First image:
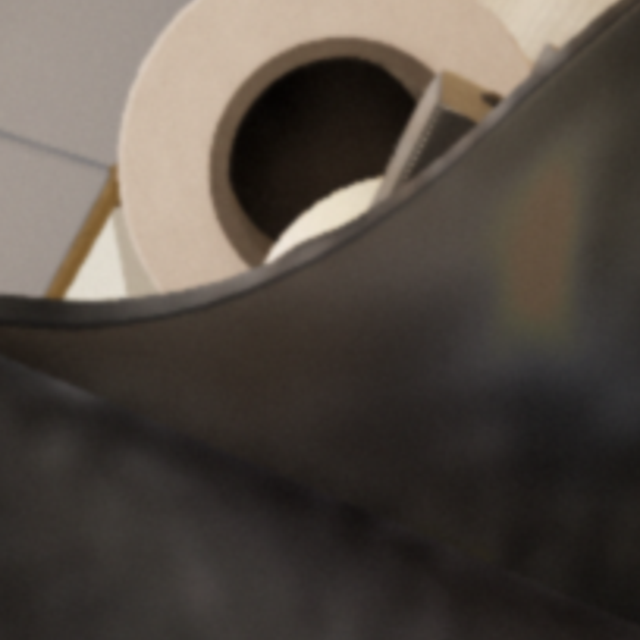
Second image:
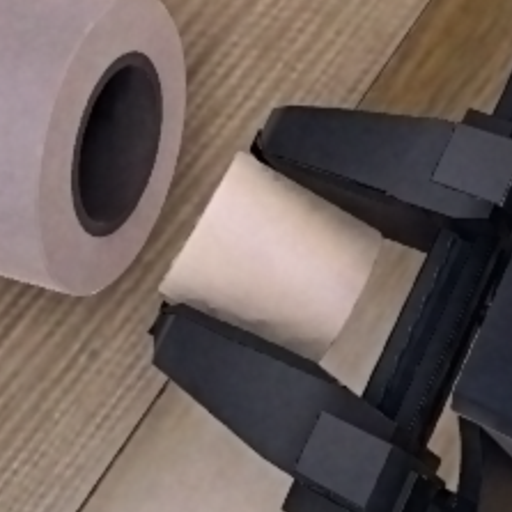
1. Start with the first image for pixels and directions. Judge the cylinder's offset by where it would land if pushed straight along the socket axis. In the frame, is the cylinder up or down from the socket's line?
It's down from the line in the frame.
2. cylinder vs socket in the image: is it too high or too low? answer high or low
low
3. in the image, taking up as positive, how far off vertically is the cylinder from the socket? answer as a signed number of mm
-10 mm
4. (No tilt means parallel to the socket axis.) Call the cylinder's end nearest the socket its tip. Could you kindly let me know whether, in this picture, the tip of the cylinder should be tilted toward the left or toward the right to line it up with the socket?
The tip should be tilted toward the right.
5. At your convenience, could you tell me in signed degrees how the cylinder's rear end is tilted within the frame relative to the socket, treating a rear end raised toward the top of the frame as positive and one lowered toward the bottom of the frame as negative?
-21°
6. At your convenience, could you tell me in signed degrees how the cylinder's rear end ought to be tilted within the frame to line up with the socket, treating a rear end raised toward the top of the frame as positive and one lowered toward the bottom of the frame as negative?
+21°
